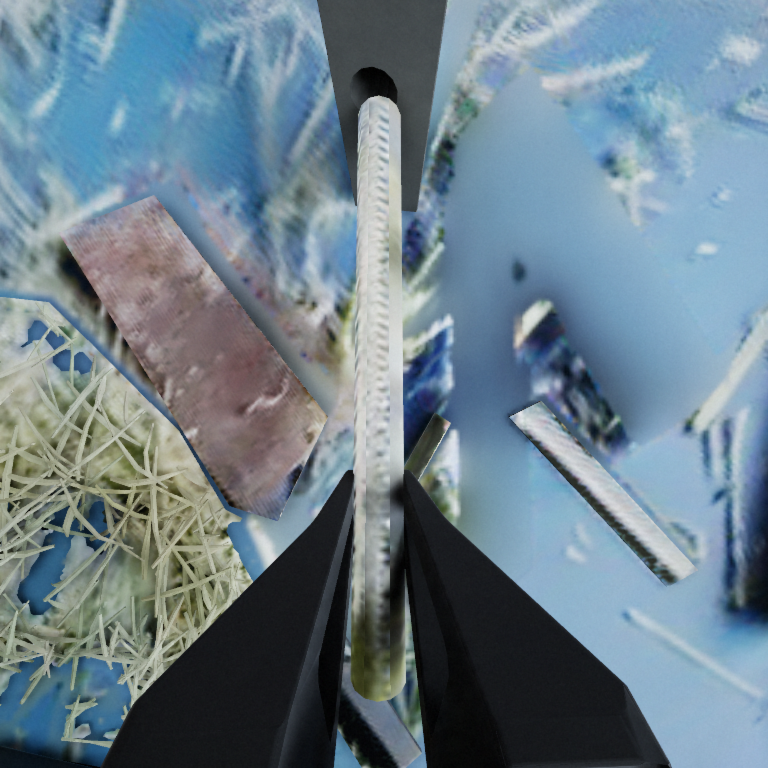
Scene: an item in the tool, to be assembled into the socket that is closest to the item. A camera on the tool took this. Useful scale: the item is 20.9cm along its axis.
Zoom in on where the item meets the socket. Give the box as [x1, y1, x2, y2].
[240, 0, 530, 290]
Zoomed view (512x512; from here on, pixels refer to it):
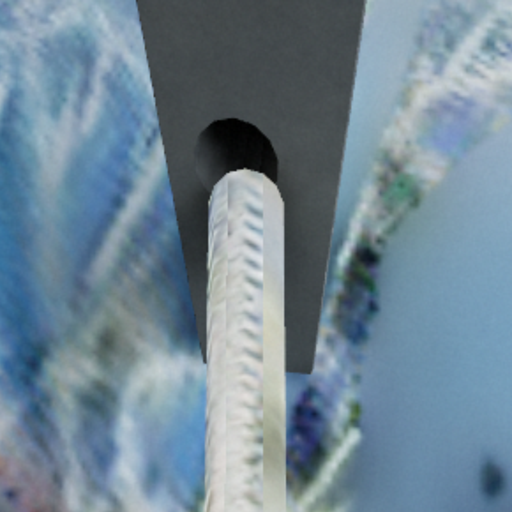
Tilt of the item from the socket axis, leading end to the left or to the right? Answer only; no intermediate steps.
left
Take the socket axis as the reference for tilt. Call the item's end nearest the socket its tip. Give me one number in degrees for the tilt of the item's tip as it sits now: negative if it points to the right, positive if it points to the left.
+6°
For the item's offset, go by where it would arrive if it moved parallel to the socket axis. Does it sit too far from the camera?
Yes.
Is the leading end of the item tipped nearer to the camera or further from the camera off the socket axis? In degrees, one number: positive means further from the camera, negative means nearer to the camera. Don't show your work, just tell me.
7
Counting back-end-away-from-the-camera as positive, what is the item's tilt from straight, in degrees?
-7 degrees
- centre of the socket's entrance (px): [236, 166]
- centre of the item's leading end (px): [246, 210]
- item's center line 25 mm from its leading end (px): [245, 303]
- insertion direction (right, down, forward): [0.11, -0.99, 0.04]
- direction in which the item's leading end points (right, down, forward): [0.00, -0.99, 0.14]
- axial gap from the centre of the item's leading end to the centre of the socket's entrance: 2.3 mm
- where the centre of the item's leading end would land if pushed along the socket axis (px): [247, 201]
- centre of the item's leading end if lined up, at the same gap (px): [235, 175]
